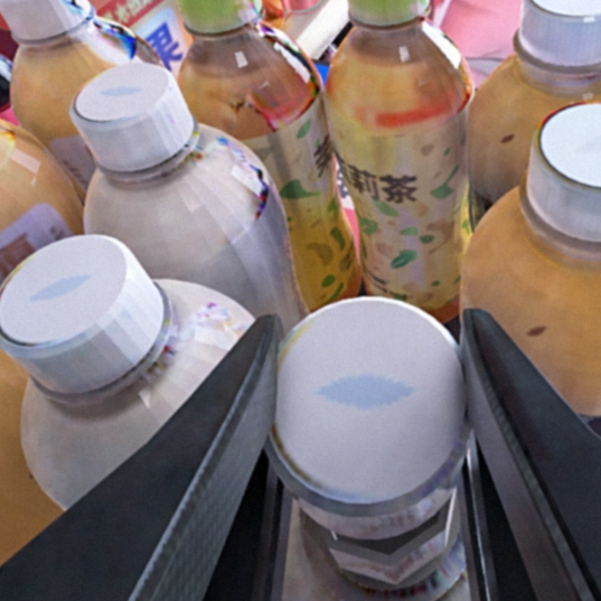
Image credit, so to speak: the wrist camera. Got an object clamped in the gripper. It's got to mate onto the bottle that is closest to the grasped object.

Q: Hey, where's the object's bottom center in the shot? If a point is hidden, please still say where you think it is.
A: (372, 430)
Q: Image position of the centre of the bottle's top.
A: (381, 474)
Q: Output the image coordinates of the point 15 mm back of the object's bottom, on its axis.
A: (366, 399)
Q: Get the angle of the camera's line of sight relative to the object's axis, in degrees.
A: 16 deg
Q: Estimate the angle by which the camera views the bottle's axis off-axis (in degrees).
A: 17 deg
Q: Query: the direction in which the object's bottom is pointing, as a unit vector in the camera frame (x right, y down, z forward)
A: [0.04, 0.63, 0.78]
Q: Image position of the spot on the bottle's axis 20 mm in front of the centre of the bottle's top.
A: (371, 428)
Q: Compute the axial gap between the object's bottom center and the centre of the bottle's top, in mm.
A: 5.9 mm
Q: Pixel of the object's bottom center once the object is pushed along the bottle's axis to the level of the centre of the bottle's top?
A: (375, 443)
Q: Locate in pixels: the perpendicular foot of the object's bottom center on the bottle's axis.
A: (379, 462)
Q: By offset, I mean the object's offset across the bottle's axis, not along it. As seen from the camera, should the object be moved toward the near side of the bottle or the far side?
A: near
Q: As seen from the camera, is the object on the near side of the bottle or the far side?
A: far
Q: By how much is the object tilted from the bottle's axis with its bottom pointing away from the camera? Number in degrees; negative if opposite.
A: +5
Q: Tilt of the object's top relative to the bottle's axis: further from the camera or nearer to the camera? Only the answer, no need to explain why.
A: nearer
